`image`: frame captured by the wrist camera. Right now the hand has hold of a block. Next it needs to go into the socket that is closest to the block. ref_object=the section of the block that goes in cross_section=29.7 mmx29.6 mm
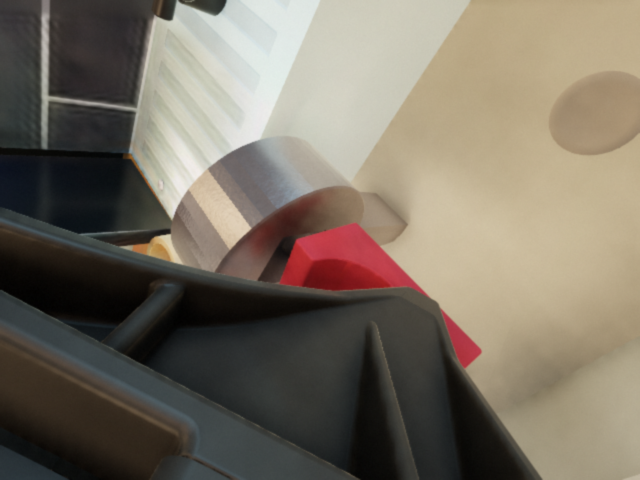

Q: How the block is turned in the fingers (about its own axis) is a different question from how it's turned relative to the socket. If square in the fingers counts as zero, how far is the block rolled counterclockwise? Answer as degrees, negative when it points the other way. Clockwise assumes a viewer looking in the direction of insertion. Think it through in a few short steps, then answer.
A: Across its leading end, its midline runs from (283, 267) to (342, 247)
Square in the fingers, that would run from (285, 263) to (340, 251)
So it's rolled about 9° counterclockwise
Answer: 9
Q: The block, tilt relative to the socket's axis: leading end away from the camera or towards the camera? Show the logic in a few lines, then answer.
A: If it were straight, the block would be seen about 69° from end-on
It's seen about 65° from end-on
Its back end leans 69 - 65 = 4° towards the camera, so its leading end points away from the camera
Answer: Away
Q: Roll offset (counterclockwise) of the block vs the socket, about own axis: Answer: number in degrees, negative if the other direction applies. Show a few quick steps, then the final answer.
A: Across its leading end, its midline runs from (283, 267) to (342, 247)
Matched to the socket, that would run from (286, 262) to (339, 252)
So it's rolled about 11° counterclockwise
Answer: 11
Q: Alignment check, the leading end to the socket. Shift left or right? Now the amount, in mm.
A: Left, 6.9 mm
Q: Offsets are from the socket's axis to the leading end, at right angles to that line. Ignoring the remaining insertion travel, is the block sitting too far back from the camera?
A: No.
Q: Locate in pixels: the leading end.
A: (315, 257)
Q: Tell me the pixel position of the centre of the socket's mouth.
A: (294, 258)
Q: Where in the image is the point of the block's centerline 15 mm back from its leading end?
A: (339, 286)
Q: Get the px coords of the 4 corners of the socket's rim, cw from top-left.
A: (283, 237), (334, 228), (302, 275), (251, 290)
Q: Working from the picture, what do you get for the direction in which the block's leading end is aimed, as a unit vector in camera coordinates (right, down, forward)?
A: [-0.58, -0.68, 0.45]
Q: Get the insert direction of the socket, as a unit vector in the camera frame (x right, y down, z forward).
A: [-0.59, -0.70, 0.39]
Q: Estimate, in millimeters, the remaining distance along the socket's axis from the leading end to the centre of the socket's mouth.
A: 8.8 mm
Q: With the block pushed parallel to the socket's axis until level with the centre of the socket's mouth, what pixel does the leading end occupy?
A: (301, 240)
